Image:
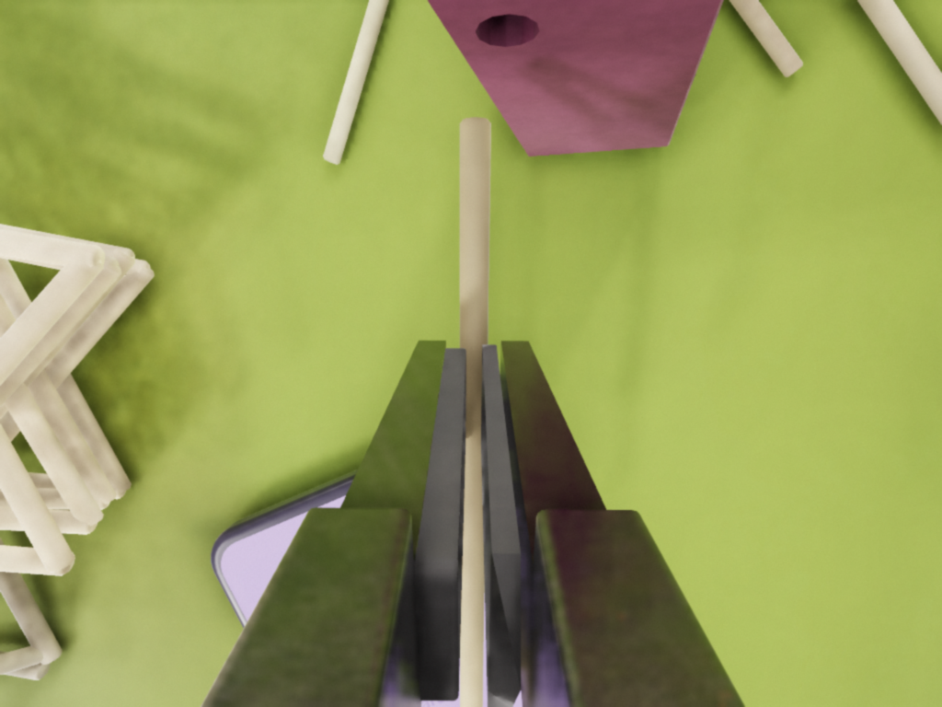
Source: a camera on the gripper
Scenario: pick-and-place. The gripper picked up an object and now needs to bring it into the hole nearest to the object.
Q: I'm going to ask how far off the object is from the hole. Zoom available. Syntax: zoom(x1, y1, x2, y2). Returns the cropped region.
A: zoom(310, 0, 720, 410)
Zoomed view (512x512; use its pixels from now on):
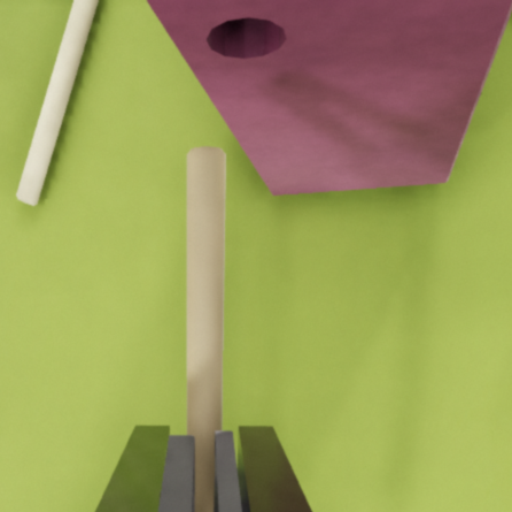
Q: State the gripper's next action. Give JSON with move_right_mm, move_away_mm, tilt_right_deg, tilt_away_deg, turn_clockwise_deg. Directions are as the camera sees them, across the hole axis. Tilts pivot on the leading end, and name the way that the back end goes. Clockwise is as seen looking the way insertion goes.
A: {"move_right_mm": 4.1, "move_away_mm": -1.9, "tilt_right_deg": 1, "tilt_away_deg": -7, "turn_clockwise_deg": 0}
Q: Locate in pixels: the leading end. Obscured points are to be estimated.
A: (206, 149)
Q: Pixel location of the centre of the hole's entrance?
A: (246, 39)
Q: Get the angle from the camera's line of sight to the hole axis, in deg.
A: 64.8
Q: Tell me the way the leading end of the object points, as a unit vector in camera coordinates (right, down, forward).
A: [0.01, -0.97, -0.25]
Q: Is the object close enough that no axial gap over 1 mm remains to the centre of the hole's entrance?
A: no
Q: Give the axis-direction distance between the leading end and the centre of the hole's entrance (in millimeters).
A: 9.9
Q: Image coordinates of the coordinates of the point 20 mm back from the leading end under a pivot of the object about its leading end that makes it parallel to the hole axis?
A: (206, 339)
